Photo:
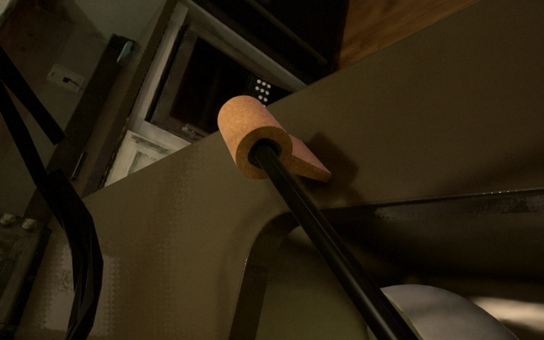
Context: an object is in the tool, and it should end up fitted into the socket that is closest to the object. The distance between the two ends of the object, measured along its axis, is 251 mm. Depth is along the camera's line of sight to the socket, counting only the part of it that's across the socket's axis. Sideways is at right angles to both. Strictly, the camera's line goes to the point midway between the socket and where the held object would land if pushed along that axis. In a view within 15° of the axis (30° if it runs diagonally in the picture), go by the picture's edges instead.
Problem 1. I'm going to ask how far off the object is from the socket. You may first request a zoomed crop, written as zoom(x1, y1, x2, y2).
zoom(210, 100, 310, 200)
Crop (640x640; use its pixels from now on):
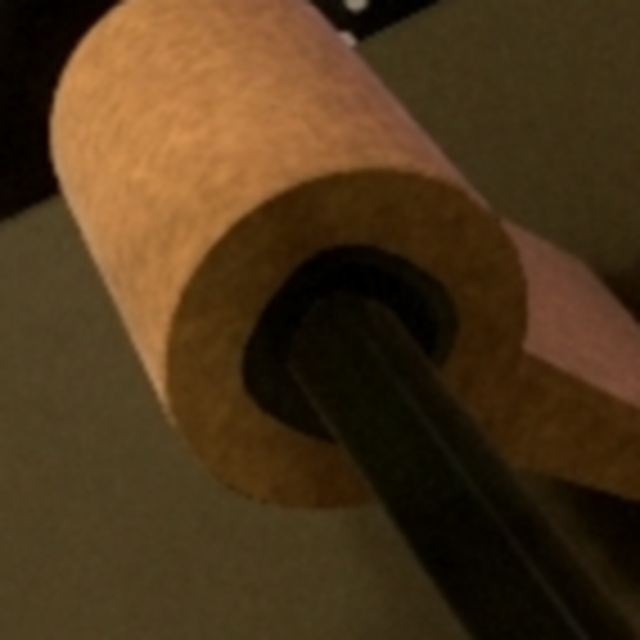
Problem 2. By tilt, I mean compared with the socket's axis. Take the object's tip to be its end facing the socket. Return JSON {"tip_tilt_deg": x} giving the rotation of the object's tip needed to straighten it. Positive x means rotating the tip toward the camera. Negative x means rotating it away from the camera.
{"tip_tilt_deg": -2.3}
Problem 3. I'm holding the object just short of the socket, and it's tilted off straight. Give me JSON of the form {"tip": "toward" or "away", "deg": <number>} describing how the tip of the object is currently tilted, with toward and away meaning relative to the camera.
{"tip": "toward", "deg": 2.3}
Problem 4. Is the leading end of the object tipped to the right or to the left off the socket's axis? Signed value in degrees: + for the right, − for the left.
-1.6
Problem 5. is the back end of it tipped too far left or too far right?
right
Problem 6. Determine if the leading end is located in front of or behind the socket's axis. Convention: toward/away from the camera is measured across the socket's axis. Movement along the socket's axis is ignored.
in front
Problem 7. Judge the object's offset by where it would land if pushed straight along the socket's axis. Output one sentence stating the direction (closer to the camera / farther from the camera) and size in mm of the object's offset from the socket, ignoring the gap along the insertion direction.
The object is 3.6 mm closer to the camera.
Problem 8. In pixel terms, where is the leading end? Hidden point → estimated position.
[337, 336]
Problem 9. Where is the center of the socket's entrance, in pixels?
[351, 346]
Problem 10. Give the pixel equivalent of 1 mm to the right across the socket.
13.6
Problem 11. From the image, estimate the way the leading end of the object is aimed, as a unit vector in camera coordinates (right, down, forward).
[-0.36, -0.51, 0.78]
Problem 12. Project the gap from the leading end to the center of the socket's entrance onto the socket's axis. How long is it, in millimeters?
3.4 mm
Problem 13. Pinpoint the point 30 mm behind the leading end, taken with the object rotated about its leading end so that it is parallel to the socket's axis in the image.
[485, 565]
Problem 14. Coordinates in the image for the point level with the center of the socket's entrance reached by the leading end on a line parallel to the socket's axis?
[324, 314]
